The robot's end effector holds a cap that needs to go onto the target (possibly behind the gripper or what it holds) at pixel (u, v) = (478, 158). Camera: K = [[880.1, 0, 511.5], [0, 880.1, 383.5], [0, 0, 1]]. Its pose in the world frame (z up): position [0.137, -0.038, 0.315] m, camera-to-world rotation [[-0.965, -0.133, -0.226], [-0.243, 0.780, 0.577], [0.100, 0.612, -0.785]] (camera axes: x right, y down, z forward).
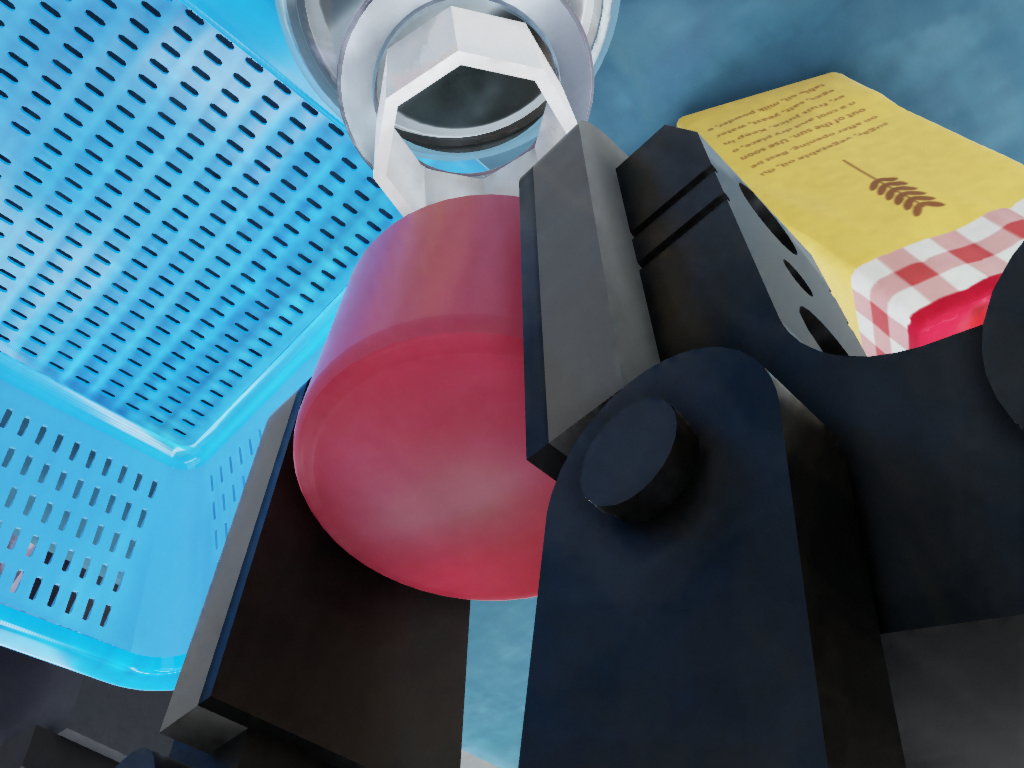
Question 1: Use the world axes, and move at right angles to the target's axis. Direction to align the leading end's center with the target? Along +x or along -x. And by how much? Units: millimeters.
+x, 1 mm
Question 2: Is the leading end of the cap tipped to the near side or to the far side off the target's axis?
far side
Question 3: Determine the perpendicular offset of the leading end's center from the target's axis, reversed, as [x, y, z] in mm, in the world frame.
[1.4, -6.8, 0.0]
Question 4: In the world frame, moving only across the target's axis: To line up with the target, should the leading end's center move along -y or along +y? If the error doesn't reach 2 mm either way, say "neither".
-y
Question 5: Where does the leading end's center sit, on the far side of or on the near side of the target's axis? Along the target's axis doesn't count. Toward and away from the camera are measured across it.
far side
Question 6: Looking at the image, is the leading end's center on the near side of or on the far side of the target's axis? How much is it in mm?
far side, 7 mm
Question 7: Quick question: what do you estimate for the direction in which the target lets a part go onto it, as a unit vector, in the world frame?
[0.00, 0.00, -1.00]
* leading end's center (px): (495, 336)
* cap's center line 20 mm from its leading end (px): (478, 481)
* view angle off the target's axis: 23.8 deg
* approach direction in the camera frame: [-0.10, -0.61, 0.78]
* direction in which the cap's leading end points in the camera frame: [0.05, -0.61, 0.79]
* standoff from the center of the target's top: 26 mm
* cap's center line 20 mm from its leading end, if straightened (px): (517, 482)
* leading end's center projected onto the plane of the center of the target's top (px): (477, 213)
